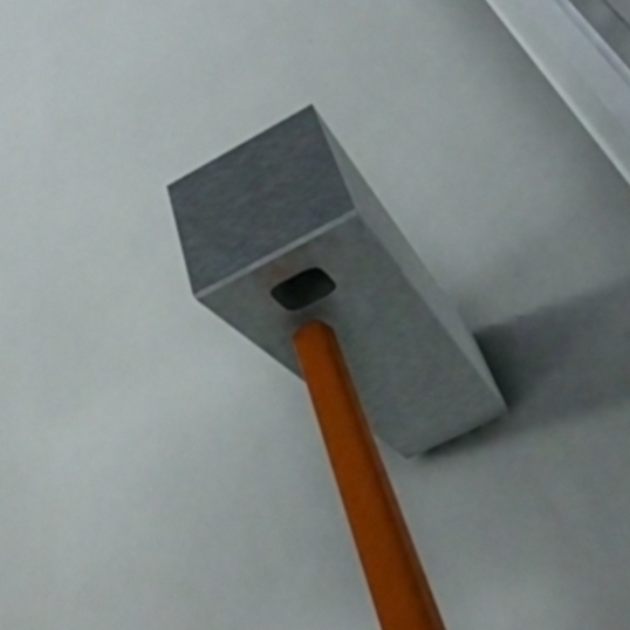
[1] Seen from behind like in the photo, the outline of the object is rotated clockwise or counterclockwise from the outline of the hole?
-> counterclockwise

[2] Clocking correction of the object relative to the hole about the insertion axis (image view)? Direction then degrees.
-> CW 7 deg

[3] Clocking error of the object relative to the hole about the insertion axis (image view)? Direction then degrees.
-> CCW 7 deg

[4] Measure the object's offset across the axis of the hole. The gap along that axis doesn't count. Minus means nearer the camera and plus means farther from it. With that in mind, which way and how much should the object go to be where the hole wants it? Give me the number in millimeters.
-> -6 mm

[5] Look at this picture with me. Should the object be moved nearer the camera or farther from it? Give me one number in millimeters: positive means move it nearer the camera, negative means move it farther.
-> +6 mm

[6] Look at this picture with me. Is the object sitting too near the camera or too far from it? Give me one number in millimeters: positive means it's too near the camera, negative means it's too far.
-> -6 mm
